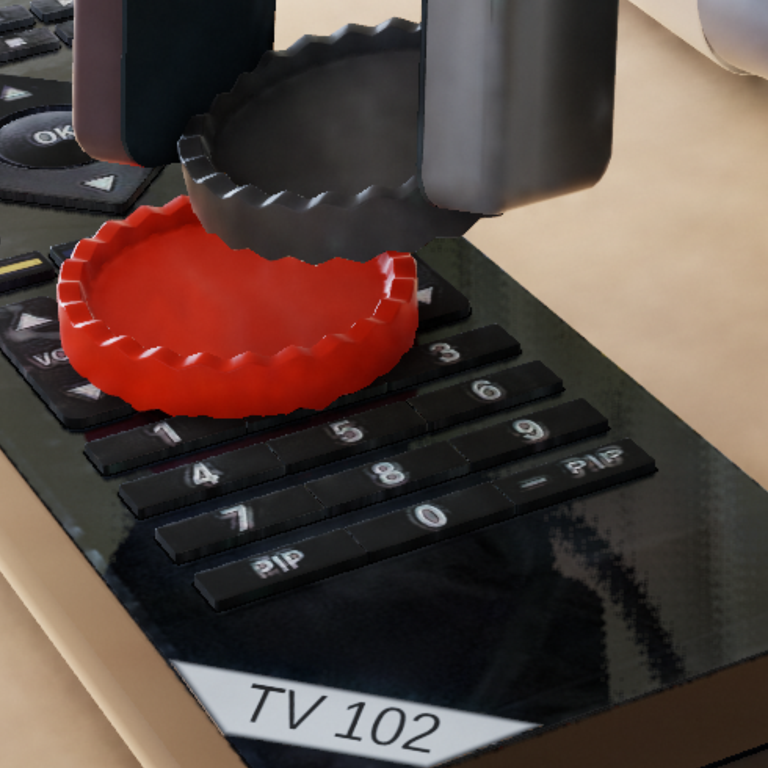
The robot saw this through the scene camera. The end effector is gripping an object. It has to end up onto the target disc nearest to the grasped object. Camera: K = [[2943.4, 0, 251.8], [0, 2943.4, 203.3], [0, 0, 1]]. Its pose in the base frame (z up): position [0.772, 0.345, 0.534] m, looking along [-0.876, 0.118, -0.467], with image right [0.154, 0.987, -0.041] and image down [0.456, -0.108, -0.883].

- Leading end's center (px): (374, 167)
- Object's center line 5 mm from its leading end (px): (364, 118)
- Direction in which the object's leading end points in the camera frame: [0.21, 0.85, 0.48]
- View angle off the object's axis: 61.4 degrees
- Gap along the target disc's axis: 12 mm
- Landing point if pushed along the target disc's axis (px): (377, 290)
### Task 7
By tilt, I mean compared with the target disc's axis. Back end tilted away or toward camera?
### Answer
toward
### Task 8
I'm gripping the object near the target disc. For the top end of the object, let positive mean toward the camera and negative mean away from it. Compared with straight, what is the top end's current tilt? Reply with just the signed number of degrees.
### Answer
1.6
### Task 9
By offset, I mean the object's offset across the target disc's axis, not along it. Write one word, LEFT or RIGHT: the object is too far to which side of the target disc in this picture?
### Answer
RIGHT
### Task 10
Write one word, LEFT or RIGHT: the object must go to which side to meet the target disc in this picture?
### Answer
LEFT
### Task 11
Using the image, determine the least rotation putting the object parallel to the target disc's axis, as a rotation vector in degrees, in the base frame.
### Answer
[-10, 0, 0]
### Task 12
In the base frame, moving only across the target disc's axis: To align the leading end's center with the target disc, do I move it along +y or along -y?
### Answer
-y
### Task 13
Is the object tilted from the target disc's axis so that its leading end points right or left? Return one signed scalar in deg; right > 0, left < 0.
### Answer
9.7
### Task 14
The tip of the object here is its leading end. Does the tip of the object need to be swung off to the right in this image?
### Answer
No.
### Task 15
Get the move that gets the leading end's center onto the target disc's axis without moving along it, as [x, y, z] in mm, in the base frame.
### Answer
[-6.4, -11.9, 0.0]
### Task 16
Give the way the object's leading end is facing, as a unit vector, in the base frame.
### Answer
[0.00, 0.17, -0.99]
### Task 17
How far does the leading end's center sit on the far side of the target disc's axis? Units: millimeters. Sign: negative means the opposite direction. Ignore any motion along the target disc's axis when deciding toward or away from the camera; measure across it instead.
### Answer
-4
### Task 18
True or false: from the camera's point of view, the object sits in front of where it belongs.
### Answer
True
